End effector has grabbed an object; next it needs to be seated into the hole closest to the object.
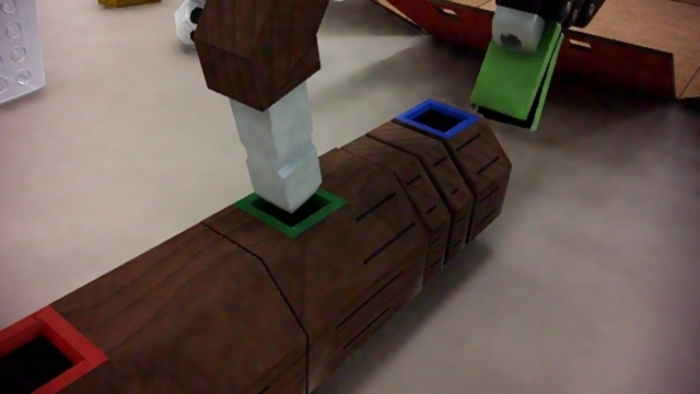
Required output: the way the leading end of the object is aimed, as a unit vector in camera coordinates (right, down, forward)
[0.09, 0.72, 0.69]
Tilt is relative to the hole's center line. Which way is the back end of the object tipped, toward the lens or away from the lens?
Toward the lens
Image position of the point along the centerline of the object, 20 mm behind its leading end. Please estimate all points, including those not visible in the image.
[276, 132]
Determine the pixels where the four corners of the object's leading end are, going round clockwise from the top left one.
[261, 201], [288, 177], [318, 192], [291, 217]
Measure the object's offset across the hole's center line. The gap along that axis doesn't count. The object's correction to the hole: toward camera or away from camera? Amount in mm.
Away from camera, 4.9 mm.
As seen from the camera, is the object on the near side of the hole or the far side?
near
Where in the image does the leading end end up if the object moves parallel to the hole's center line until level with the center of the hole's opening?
[290, 213]
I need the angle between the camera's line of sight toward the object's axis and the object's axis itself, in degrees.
47
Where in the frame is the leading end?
[290, 196]
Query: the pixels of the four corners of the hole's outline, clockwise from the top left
[251, 203], [289, 182], [329, 202], [291, 225]
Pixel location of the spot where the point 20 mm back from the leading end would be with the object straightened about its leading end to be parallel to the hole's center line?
[289, 123]
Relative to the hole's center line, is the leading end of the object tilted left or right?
right
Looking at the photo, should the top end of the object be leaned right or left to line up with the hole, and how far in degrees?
Right, 9°
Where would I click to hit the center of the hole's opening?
[290, 202]
